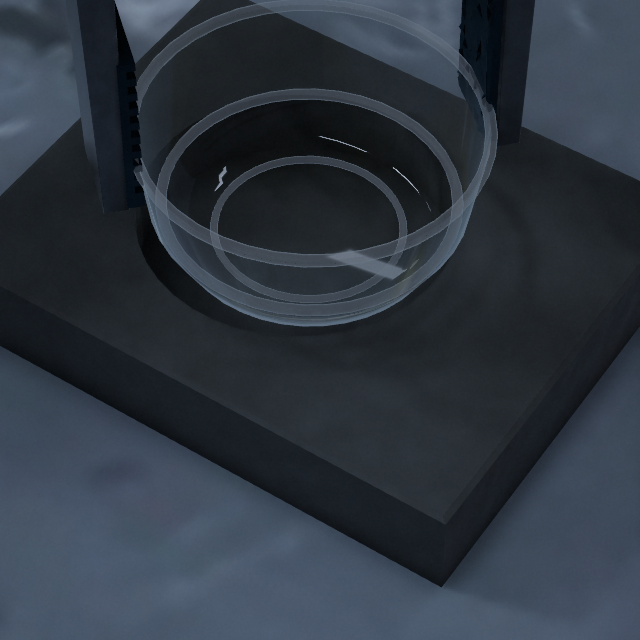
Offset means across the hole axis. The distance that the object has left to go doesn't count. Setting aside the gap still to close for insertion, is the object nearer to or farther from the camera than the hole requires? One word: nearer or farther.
nearer
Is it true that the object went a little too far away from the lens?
No
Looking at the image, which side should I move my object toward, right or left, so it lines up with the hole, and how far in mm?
Left, 2.5 mm
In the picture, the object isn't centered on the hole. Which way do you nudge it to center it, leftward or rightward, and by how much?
Leftward, 2.5 mm
